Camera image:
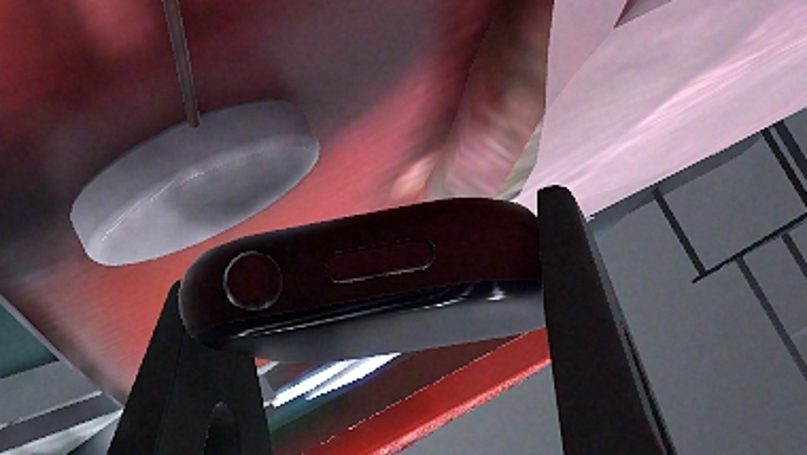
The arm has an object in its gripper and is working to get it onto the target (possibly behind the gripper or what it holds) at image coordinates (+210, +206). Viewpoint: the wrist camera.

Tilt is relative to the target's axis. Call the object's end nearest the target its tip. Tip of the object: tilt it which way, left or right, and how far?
21° to the left
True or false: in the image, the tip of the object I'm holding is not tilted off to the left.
True
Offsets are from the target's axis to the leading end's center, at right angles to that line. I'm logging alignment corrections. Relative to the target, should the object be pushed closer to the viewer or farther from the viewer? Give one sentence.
It should be pushed closer to the viewer.
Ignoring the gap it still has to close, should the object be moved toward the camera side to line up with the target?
Yes
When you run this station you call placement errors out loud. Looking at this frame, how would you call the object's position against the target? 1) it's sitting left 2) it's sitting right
2
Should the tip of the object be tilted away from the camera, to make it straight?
No
